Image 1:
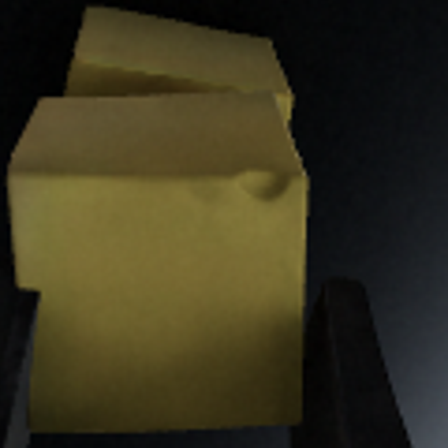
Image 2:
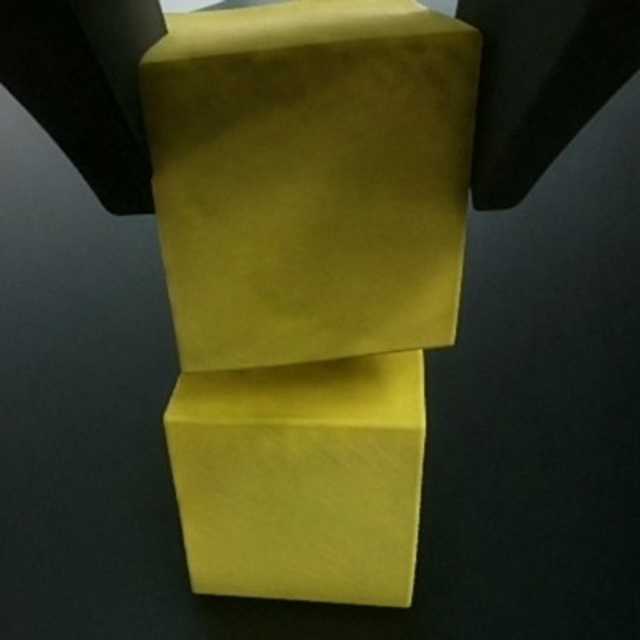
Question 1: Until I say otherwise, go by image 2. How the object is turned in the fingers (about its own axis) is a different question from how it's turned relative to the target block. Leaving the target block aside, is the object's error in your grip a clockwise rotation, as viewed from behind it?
No
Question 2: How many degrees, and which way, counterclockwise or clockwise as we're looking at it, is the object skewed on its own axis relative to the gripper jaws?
7 degrees counterclockwise
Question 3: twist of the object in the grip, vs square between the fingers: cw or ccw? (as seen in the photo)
ccw
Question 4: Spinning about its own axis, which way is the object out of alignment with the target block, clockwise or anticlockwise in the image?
It's out anticlockwise.
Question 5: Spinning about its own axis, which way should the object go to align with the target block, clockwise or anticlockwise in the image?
It should go clockwise.
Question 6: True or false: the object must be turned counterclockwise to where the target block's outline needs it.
False
